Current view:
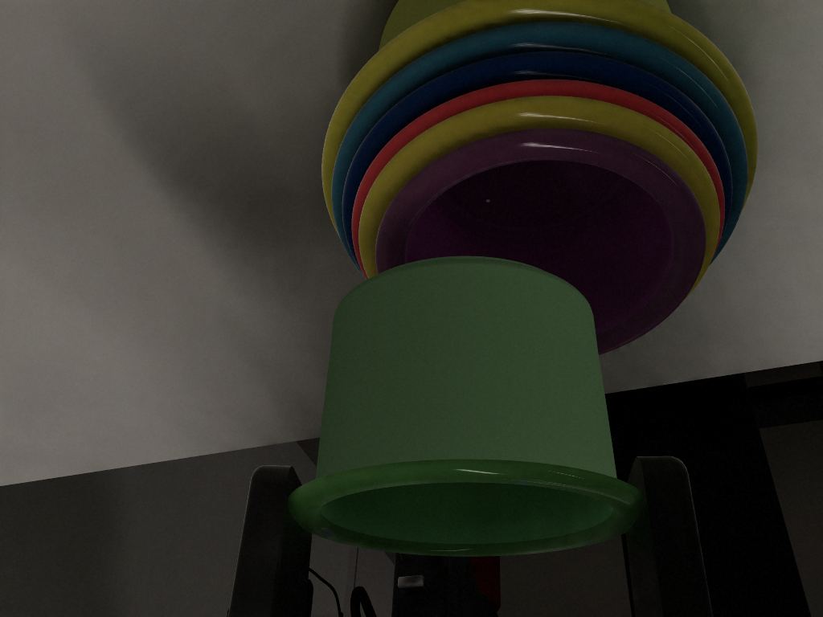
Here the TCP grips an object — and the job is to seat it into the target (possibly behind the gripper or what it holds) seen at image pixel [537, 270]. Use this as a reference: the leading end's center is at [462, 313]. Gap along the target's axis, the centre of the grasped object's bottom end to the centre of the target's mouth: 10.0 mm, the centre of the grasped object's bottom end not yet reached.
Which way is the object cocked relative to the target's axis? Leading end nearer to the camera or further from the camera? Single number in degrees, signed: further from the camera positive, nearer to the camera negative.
-14

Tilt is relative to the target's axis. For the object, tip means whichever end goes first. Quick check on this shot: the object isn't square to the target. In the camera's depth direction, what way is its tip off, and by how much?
Toward the camera, 14°

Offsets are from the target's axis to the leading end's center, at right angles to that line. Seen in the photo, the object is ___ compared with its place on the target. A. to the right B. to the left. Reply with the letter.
B

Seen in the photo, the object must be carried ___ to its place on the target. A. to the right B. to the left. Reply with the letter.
A

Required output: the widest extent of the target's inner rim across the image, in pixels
277

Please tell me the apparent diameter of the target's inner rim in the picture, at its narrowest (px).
188

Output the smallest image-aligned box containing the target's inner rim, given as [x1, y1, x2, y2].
[402, 163, 678, 353]

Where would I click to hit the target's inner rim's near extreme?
[539, 161]

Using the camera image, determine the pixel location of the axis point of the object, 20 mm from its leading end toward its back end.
[463, 422]

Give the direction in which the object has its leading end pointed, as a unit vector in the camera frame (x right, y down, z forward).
[0.02, -0.89, 0.46]

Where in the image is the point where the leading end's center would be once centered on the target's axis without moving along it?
[540, 311]

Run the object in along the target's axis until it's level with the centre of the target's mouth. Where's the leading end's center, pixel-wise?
[462, 272]

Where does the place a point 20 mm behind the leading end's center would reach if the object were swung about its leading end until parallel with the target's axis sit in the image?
[461, 408]
